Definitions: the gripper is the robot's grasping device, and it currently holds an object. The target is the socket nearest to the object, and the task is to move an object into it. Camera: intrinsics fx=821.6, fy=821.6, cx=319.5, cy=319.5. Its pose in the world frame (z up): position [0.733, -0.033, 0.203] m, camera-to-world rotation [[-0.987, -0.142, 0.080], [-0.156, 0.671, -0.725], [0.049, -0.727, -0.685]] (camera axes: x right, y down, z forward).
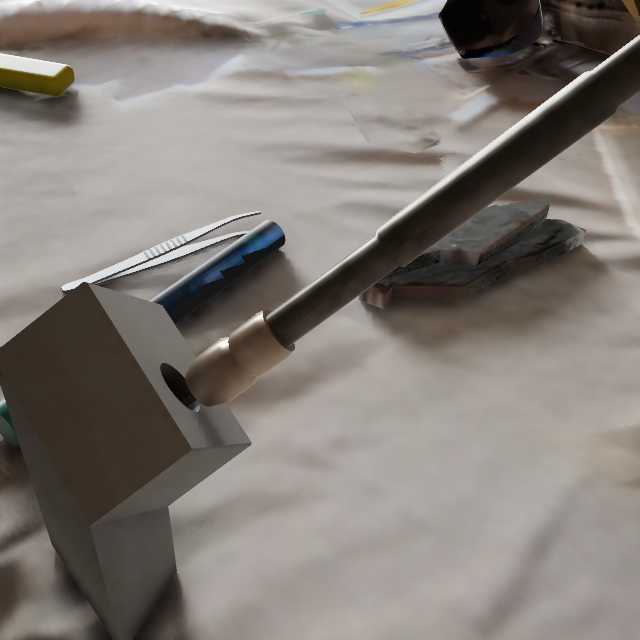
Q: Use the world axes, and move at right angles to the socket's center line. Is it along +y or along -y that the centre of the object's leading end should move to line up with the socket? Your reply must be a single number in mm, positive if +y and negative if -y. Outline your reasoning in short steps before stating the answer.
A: Move down in the image ≈ -3.1 mm, along [-0.71, 0.42, -0.57]
Move farther from the camera ≈ -4.5 mm, along [0.01, -0.80, -0.60]
y: -3.1 × 0.42 + -4.5 × -0.8 = 2.3 mm
So: 2.3

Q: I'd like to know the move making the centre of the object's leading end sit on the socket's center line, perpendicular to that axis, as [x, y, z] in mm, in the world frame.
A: [2.1, 2.3, 4.5]

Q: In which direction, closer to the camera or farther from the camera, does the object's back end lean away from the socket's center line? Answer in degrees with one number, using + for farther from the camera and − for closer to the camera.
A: -8

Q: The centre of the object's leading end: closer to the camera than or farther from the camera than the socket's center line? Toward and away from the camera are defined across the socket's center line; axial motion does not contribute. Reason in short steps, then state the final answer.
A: Leading end at (196, 391), socket at (180, 387)
Gap along the axis ≈ 1.0 mm
Pushed straight in, it lands at (193, 393)
Its miss has a component of 6.0 px farther from the camera
Scale that way ≈ 1.31 px/mm
Offset = 6.0 / 1.31 = 4.6 mm
So: farther

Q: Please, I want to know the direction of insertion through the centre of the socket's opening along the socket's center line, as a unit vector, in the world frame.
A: [0.71, 0.43, -0.56]
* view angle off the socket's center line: 72°
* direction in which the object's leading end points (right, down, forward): [-0.78, 0.57, 0.27]
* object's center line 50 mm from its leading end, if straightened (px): (364, 264)
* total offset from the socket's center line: 5.5 mm
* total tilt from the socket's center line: 8°
